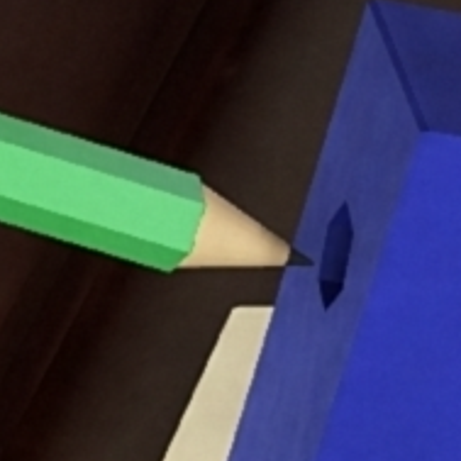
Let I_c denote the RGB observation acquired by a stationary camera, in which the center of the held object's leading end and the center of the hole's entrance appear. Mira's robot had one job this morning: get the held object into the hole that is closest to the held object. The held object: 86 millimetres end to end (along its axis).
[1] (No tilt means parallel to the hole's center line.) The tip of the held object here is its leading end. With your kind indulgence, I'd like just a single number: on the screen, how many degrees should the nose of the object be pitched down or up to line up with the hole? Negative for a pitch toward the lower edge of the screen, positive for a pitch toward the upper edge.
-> +7°
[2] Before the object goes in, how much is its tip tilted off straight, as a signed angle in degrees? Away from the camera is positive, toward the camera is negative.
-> +6°
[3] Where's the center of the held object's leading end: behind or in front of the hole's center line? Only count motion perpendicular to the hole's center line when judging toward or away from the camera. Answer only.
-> Behind
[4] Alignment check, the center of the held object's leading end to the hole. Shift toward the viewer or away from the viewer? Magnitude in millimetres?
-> Toward, 2 mm
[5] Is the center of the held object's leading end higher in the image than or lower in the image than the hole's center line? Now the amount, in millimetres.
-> Lower, 1 mm
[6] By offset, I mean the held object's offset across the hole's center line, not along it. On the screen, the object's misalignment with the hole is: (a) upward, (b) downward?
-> (b) downward
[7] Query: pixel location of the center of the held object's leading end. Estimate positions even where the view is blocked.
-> (313, 263)
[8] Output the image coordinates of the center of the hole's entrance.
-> (335, 256)
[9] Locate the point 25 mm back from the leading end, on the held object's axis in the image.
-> (22, 174)
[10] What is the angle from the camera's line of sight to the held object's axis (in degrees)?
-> 69 deg
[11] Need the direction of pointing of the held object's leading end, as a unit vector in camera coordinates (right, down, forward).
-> [0.91, 0.25, 0.33]
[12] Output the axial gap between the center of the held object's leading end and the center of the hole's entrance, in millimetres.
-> 1 mm
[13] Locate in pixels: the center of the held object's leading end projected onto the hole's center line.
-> (320, 253)
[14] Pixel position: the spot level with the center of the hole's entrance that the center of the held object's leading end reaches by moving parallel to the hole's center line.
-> (328, 266)
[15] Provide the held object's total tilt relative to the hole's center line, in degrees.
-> 9 deg
